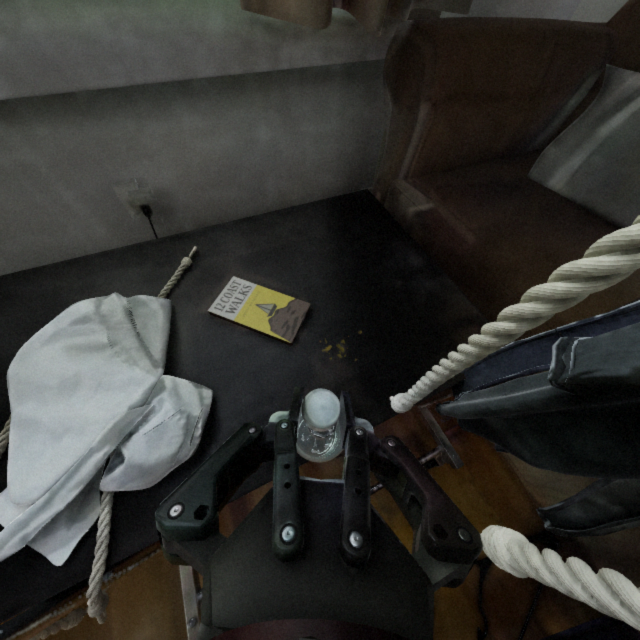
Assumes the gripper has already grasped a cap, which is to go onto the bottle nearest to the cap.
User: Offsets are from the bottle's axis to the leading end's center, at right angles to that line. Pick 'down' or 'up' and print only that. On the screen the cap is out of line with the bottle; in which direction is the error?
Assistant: up

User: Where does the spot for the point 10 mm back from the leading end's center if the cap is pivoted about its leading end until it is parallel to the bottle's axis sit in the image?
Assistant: (321, 409)

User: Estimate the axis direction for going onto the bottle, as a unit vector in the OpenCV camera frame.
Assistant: [-0.05, 0.49, 0.87]

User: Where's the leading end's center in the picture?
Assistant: (320, 411)

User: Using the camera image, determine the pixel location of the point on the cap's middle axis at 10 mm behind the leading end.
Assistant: (321, 407)

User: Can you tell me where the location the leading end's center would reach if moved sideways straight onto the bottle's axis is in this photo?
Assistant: (322, 419)

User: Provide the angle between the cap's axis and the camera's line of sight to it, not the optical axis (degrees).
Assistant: 14

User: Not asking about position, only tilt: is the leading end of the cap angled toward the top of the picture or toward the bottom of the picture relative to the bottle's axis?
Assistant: down

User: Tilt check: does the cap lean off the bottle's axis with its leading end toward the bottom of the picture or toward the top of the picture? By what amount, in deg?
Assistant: 6° down

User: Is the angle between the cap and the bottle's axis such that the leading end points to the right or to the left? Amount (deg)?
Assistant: 1° left

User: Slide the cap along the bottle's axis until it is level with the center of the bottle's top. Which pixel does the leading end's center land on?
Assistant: (320, 411)

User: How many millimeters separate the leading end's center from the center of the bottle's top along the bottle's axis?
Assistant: Unclear from nearly end-on: about 0 to 18 mm. A look from the side would help.

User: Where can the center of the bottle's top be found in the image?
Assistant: (322, 420)
